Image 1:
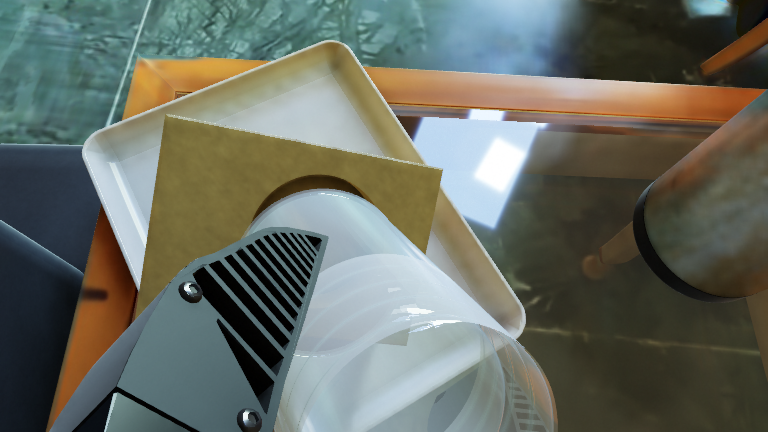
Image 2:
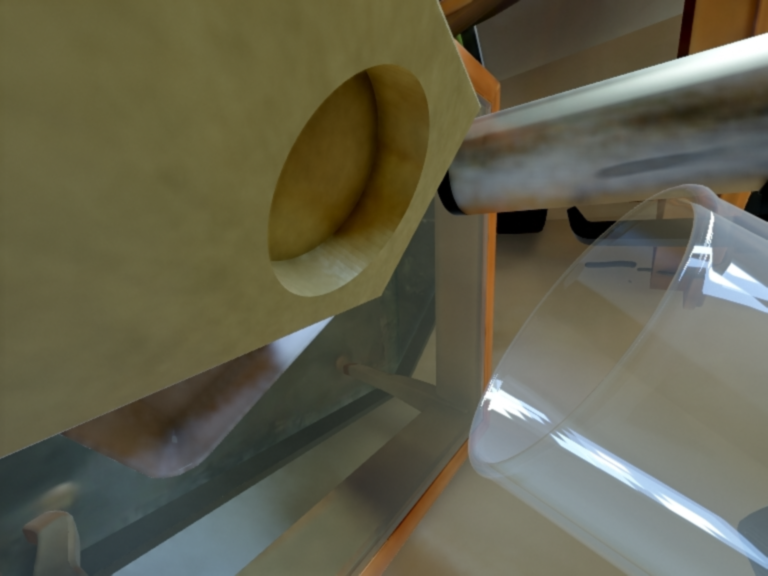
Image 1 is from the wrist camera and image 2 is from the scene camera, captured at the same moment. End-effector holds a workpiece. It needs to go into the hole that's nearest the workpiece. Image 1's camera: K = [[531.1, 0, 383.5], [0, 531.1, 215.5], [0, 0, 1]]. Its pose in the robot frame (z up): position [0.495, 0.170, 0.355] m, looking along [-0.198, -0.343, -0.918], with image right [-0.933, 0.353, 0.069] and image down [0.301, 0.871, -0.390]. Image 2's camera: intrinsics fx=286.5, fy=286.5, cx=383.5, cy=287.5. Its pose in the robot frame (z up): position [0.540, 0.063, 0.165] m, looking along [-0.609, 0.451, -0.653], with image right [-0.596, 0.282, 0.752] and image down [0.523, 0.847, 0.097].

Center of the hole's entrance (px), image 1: (318, 242)
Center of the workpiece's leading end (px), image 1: (321, 274)
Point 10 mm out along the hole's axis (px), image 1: (321, 247)
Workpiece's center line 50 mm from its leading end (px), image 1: (347, 316)
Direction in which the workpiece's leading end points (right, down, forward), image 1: [-0.27, -0.15, 0.95]
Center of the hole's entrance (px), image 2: (363, 202)
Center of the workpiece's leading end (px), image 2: (551, 328)
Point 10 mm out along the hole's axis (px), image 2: (389, 218)
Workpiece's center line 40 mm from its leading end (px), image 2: (758, 454)
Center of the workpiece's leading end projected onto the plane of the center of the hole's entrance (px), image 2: (350, 203)
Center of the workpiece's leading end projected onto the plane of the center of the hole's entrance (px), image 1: (304, 242)

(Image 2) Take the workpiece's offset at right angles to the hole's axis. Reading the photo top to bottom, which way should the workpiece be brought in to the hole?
Toward the top

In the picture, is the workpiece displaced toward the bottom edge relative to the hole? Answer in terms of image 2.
Yes

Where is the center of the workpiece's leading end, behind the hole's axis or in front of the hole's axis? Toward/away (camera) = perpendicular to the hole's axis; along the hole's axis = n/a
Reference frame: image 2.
In front

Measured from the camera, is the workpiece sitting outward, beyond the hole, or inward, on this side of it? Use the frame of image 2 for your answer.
Inward

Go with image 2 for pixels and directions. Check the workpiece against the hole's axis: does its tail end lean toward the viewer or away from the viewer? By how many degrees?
Away, 1°

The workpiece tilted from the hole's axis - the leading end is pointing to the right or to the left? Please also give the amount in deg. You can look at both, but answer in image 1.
Left, 1°

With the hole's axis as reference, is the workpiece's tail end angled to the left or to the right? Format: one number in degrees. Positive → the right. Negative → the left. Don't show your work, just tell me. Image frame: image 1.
1
